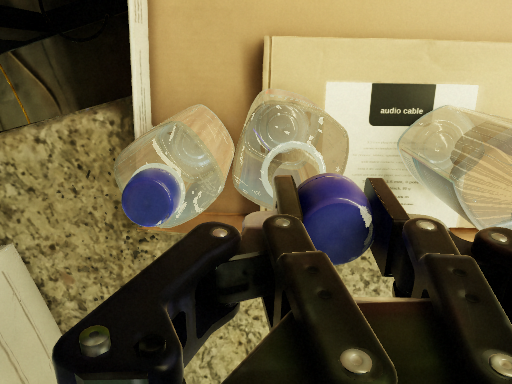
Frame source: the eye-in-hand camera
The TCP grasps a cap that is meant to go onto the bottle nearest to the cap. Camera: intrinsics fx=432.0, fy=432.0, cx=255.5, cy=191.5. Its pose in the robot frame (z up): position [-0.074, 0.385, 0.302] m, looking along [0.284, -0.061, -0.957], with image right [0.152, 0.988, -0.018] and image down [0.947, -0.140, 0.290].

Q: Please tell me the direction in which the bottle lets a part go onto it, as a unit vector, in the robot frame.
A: [0.00, 0.00, -1.00]

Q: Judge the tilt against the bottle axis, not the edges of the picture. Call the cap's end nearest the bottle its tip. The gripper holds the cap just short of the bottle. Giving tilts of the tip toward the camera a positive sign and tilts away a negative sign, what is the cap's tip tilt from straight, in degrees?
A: +9°

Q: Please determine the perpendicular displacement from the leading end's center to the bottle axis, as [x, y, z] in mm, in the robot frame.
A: [-1.1, -9.3, 0.0]

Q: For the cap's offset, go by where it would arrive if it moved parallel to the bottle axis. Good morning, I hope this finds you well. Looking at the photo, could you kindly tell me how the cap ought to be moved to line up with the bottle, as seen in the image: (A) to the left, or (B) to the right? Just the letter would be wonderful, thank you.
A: A

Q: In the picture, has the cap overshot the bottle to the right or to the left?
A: It has overshot to the right.

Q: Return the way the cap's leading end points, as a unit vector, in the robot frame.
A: [-0.15, -0.03, -0.99]
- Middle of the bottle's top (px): [295, 183]
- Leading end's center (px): [325, 206]
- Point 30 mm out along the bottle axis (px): [301, 203]
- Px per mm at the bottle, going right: 2.1
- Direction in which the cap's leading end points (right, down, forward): [-0.03, -0.42, 0.91]
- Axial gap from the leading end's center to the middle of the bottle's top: 34.0 mm
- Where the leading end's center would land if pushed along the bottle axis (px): [315, 183]
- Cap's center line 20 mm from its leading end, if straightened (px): [333, 224]
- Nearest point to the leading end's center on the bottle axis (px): [302, 206]
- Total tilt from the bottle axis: 9°
